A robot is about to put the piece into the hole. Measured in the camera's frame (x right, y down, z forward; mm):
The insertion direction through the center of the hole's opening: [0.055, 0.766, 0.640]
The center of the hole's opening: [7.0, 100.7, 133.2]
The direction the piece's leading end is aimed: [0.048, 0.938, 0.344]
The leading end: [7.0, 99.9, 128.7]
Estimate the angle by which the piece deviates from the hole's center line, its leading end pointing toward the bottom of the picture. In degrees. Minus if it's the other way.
+19.7
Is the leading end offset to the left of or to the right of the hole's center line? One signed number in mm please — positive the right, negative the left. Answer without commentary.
+0.2
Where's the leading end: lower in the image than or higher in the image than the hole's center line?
lower
